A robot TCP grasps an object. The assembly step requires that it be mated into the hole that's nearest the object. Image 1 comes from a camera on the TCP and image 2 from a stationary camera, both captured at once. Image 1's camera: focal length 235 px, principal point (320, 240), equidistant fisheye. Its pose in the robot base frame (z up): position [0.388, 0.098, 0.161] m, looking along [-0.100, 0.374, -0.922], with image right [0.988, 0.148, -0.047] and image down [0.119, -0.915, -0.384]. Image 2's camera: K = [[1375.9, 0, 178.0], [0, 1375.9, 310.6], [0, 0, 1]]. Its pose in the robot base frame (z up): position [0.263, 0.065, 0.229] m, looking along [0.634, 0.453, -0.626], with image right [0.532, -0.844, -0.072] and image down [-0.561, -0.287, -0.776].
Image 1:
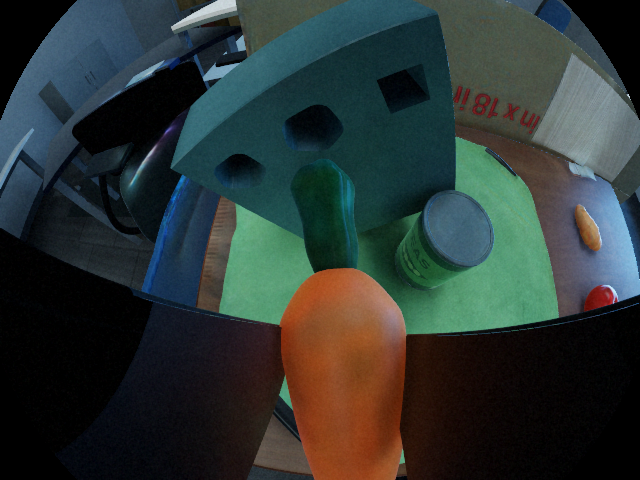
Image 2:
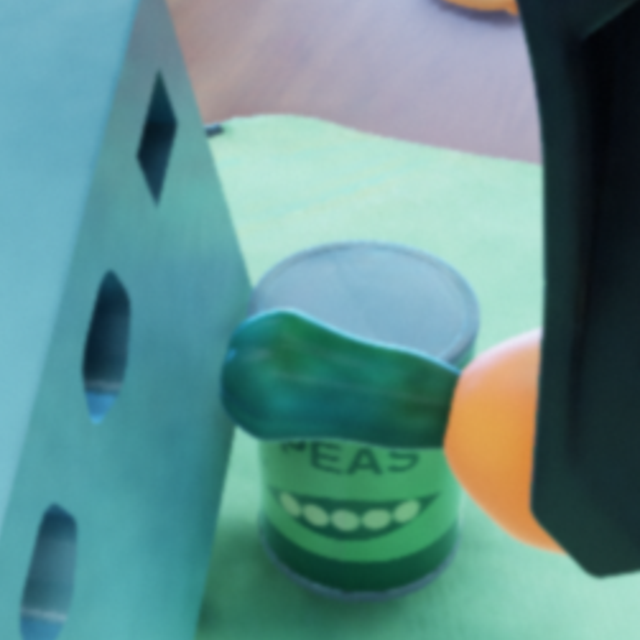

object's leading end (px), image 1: (318, 168)
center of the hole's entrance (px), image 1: (313, 130)
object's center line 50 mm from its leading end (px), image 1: (345, 354)
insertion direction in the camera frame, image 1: [-0.15, -0.91, 0.39]
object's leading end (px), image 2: (226, 365)
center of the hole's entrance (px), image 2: (107, 345)
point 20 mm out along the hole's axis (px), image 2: (250, 362)
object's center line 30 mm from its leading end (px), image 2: (452, 408)
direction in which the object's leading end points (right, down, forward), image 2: [-0.96, -0.18, 0.22]
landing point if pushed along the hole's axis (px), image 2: (106, 350)
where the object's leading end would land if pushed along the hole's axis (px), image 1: (311, 131)

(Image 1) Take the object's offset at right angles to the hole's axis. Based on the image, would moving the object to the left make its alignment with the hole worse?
Yes

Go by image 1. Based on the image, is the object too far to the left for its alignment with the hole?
Yes

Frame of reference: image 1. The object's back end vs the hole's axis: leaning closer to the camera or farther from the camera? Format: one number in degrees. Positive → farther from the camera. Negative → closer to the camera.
4

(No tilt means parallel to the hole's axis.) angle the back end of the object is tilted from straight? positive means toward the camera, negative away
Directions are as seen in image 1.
-4°
